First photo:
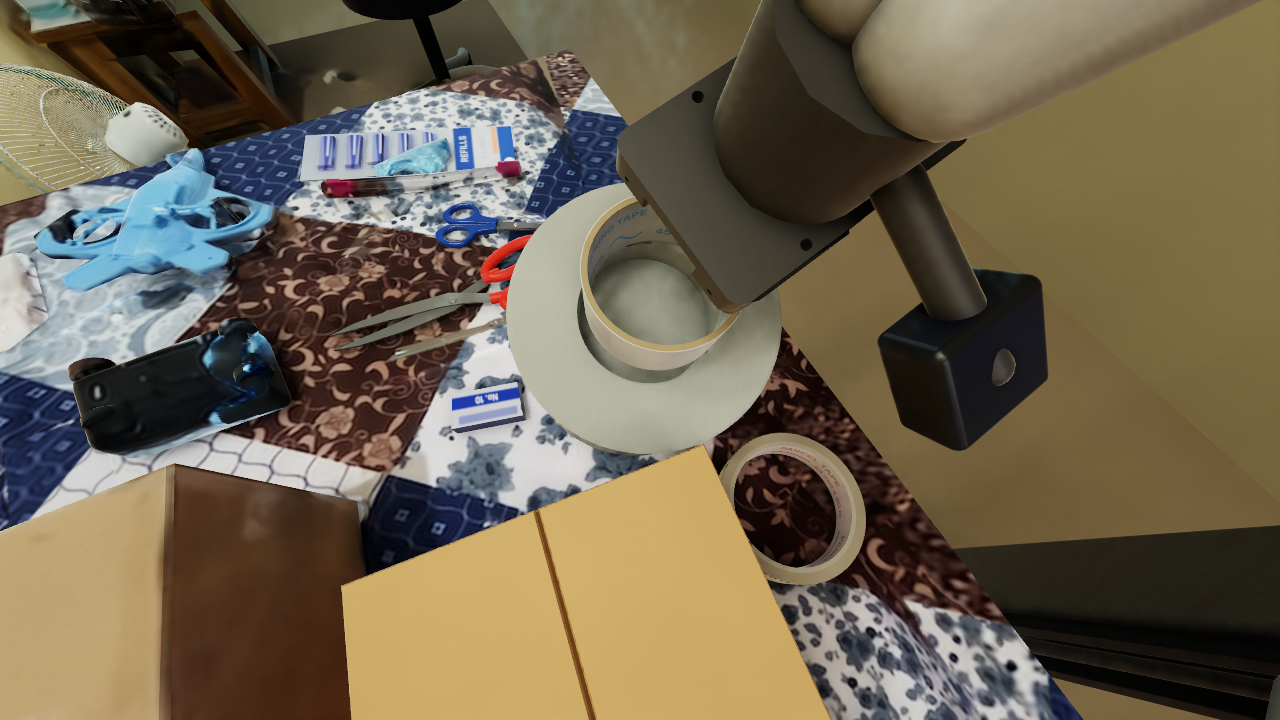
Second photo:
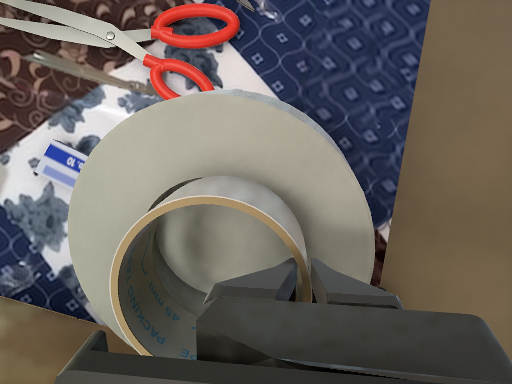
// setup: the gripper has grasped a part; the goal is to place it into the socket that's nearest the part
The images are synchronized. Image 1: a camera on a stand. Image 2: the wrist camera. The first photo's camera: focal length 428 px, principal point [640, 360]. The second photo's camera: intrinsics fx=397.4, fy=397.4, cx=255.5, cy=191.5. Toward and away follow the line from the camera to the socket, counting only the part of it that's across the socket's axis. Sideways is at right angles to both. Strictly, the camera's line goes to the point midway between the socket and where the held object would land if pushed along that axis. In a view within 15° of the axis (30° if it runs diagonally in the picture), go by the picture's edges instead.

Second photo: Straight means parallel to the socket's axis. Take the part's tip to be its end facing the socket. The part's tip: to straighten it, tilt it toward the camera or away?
Toward, by 5°.
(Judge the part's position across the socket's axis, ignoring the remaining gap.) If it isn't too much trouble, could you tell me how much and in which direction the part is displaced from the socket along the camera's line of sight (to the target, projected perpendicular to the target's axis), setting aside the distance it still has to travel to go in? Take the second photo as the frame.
5 mm toward the camera
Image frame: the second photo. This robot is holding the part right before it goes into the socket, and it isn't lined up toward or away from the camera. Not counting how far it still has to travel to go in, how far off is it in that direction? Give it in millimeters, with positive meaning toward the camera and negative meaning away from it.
+5 mm
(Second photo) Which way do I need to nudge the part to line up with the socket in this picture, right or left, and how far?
Left, 5 mm
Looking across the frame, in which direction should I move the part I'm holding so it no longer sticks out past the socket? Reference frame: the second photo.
To the left.
